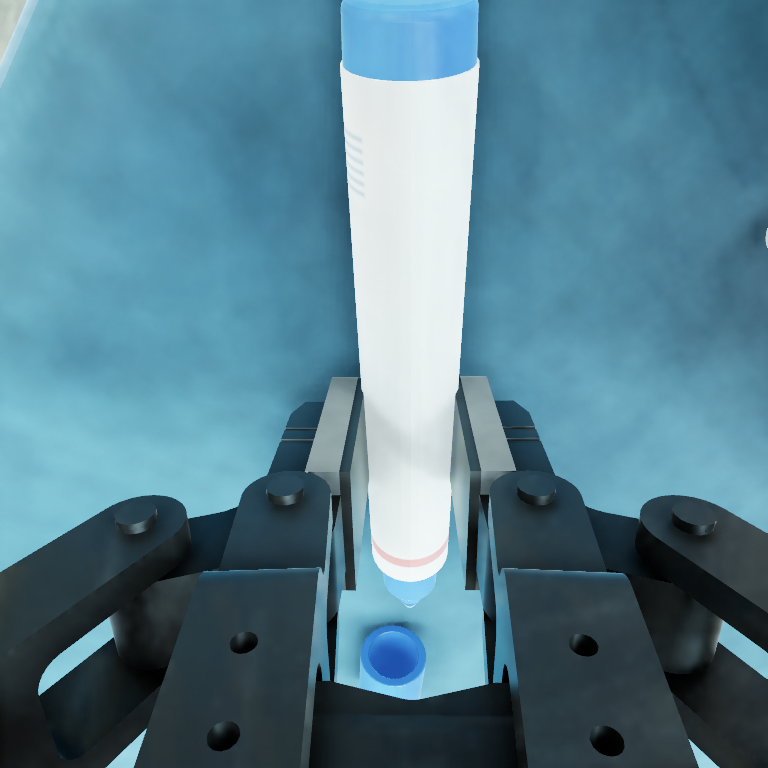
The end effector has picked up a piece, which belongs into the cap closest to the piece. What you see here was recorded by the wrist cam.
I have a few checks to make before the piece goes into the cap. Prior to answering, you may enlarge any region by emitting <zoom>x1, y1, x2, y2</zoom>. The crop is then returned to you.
<zoom>330, 520, 550, 740</zoom>
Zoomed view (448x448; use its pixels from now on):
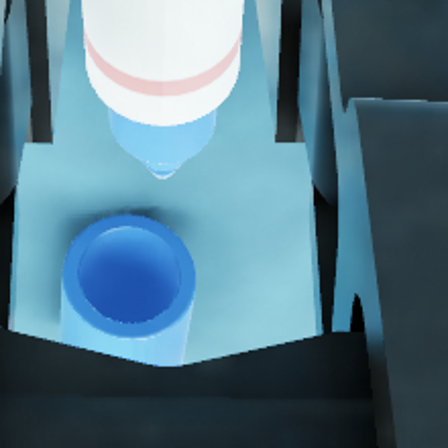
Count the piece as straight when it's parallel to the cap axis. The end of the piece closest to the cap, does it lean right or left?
It leans right.
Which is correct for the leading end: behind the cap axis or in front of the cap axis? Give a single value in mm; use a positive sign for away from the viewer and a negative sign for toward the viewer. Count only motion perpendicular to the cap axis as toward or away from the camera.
0
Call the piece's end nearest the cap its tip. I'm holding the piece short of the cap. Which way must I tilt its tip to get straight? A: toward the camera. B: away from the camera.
A
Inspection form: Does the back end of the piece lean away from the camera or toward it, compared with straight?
The back end leans 5° toward the camera.
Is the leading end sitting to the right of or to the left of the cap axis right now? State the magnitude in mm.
3 mm right
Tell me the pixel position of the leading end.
(162, 173)
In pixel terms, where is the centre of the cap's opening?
(129, 273)
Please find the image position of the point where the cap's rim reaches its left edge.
(80, 266)
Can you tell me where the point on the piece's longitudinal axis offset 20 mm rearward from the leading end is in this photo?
(162, 85)
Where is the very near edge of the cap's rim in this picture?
(123, 321)
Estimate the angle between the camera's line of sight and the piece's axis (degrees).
30
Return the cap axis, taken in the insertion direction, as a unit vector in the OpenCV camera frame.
[-0.05, 0.80, 0.60]
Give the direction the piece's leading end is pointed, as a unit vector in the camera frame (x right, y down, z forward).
[0.03, 0.75, 0.66]
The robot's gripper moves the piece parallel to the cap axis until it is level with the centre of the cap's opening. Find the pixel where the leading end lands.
(150, 273)
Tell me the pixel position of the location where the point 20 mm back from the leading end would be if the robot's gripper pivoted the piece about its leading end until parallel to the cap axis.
(174, 76)
